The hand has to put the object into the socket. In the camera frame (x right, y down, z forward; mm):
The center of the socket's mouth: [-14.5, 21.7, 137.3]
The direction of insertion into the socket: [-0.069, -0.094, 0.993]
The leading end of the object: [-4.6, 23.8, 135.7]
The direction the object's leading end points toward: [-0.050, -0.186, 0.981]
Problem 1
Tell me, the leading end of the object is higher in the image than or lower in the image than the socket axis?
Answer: lower

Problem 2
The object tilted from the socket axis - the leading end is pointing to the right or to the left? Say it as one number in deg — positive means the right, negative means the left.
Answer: 1.1

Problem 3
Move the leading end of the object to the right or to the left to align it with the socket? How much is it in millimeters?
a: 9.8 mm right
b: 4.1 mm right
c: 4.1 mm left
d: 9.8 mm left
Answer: d

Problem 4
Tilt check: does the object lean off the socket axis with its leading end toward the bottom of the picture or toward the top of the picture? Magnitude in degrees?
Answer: 5.3° up
